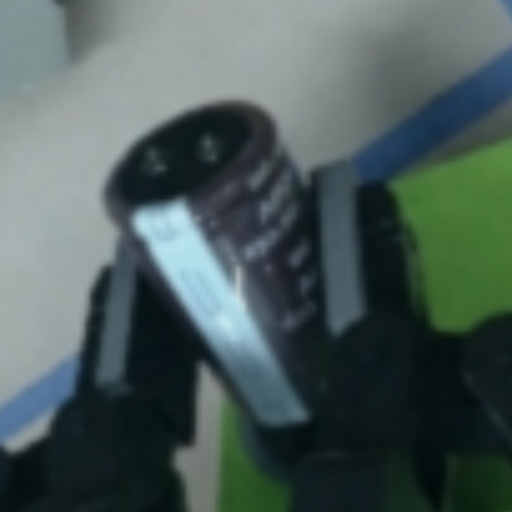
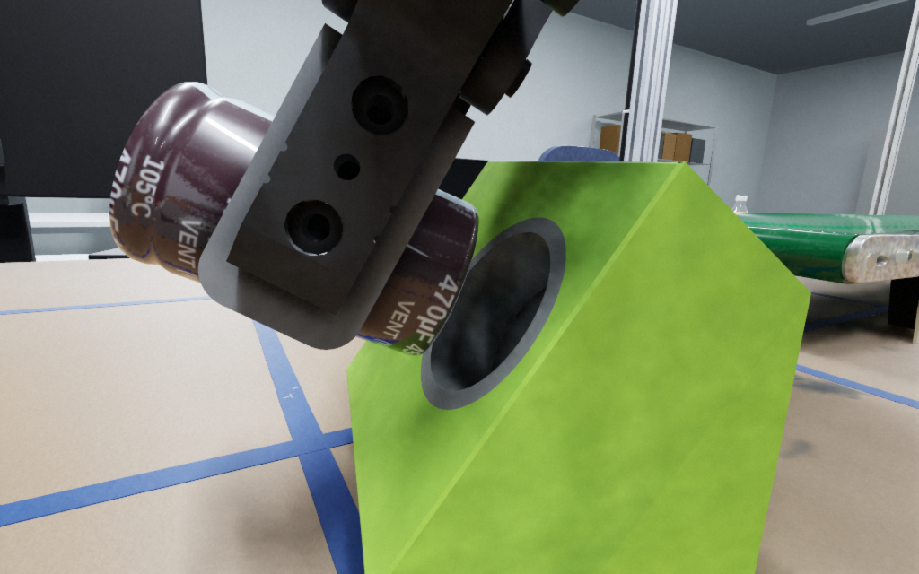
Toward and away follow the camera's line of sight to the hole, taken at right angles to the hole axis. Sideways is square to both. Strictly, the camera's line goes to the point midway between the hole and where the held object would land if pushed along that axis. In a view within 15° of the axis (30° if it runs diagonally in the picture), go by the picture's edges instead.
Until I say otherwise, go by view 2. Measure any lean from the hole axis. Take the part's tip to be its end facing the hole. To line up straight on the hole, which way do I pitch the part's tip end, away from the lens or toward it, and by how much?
Away from the lens, 8°
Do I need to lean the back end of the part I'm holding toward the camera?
Yes.
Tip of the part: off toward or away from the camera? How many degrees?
Toward, 8°
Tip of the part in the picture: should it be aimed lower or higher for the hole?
lower
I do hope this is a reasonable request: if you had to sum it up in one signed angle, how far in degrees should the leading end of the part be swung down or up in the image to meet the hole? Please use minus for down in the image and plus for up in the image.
-11°
